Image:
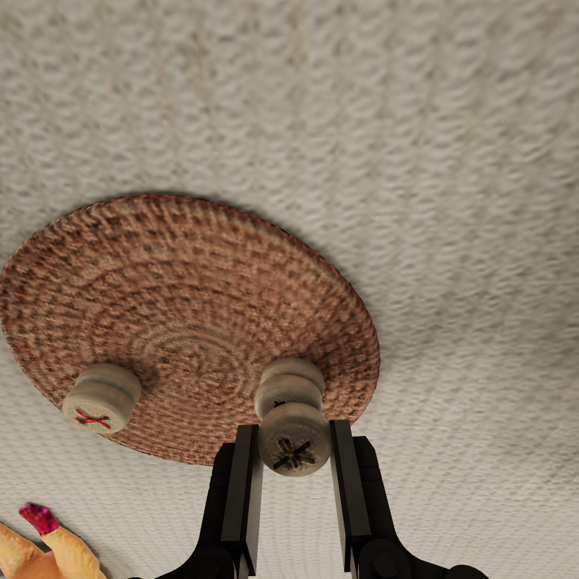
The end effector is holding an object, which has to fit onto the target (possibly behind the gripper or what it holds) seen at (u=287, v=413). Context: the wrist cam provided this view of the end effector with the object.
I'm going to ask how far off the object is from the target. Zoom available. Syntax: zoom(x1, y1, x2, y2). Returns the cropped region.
zoom(240, 340, 390, 490)
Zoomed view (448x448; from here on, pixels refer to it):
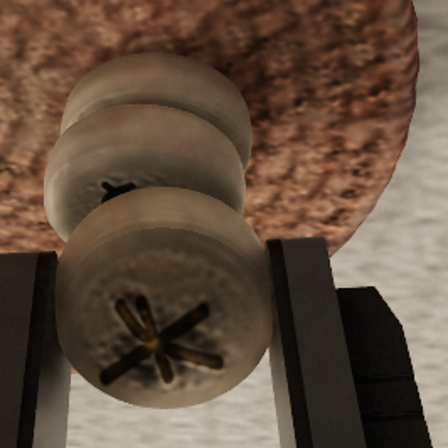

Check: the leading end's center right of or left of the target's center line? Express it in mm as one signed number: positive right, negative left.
3.0

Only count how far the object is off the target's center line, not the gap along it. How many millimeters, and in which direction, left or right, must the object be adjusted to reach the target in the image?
3.0 mm, left

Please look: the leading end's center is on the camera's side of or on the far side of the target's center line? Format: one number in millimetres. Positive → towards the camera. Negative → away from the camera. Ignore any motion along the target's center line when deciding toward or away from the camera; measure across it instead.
-0.3

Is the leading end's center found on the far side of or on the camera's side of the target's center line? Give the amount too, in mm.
0.3 mm to the far side

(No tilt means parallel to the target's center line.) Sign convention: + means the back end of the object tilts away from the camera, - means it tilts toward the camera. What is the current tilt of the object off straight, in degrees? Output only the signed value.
-21

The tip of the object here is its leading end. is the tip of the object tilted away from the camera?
yes

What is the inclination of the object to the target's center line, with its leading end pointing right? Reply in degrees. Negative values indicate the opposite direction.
-1
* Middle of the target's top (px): (142, 219)
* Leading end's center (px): (163, 273)
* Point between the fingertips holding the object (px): (165, 341)
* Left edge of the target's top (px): (43, 213)
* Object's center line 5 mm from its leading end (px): (163, 300)
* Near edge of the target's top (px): (145, 156)
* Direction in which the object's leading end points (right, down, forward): [0.01, -0.26, 0.97]
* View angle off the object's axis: 37 degrees
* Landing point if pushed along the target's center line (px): (166, 222)
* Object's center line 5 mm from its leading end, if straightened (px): (162, 311)
